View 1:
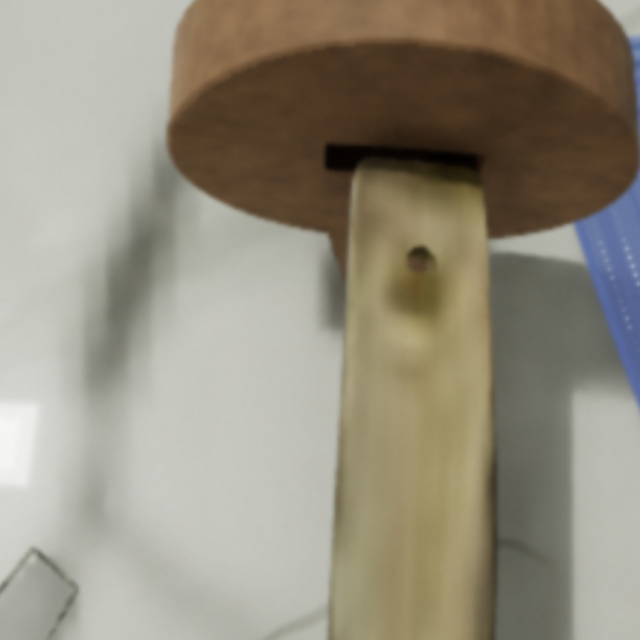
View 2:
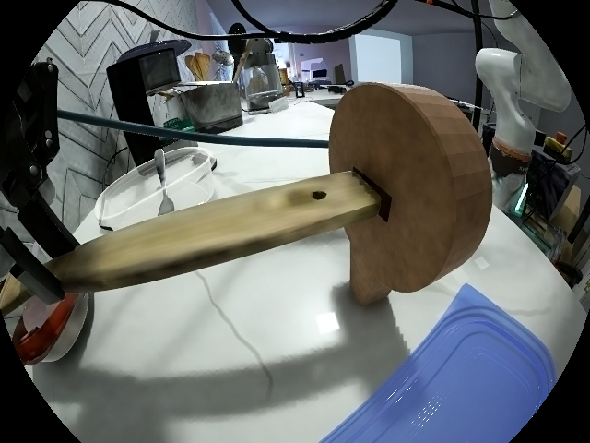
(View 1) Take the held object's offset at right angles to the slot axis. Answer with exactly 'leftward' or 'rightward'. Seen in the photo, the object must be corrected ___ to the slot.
leftward

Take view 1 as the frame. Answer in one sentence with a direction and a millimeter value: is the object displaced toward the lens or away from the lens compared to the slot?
It is displaced 2.1 mm toward the lens.

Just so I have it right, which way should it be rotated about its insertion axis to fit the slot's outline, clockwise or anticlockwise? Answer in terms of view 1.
Anticlockwise

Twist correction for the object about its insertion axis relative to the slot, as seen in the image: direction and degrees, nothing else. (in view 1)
counterclockwise 5°
